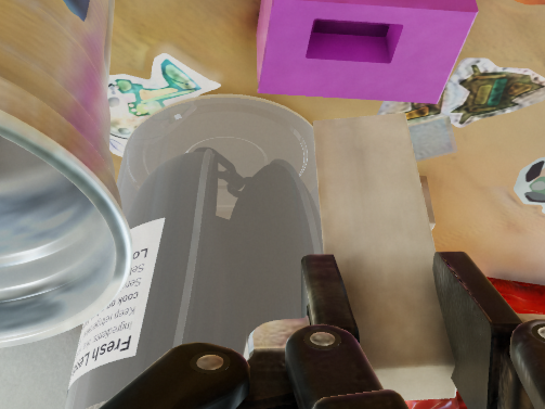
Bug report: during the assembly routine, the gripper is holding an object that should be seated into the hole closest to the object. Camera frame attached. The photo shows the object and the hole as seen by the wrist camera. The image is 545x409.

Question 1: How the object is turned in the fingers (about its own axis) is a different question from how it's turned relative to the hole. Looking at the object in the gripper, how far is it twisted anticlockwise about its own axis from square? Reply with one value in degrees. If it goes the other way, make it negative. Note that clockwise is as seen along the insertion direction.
7
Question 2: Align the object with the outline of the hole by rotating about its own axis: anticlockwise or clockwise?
Clockwise
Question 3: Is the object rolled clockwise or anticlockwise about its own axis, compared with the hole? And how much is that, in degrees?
13° anticlockwise
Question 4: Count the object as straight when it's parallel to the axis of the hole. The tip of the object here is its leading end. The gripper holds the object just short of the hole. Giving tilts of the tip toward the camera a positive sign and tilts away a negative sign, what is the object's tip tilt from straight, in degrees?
-7°
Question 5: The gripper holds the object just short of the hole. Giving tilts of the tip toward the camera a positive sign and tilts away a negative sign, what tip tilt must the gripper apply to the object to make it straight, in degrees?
+7°
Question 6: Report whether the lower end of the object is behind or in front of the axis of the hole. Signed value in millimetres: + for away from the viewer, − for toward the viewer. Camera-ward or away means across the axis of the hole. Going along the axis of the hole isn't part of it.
1.6
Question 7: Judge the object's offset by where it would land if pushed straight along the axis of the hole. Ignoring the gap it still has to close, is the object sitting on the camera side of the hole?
No
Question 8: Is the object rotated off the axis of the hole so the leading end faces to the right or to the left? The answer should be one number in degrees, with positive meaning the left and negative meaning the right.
1
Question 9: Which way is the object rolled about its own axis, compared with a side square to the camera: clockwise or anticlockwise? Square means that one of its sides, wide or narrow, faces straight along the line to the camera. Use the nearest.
Clockwise
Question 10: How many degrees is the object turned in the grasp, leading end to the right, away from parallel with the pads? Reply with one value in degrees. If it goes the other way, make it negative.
1
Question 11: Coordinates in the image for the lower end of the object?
[359, 134]
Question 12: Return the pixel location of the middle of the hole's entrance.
[353, 41]
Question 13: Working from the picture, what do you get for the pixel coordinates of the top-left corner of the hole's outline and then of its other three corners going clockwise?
[313, 18], [404, 24], [390, 63], [305, 58]
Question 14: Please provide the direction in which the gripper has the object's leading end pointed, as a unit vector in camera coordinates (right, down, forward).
[0.01, -0.70, 0.71]
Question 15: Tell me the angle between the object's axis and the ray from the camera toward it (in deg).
44
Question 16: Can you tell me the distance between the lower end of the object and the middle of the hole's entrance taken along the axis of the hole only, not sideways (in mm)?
35.3
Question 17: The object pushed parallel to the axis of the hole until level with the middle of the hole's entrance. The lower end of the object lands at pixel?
[347, 46]
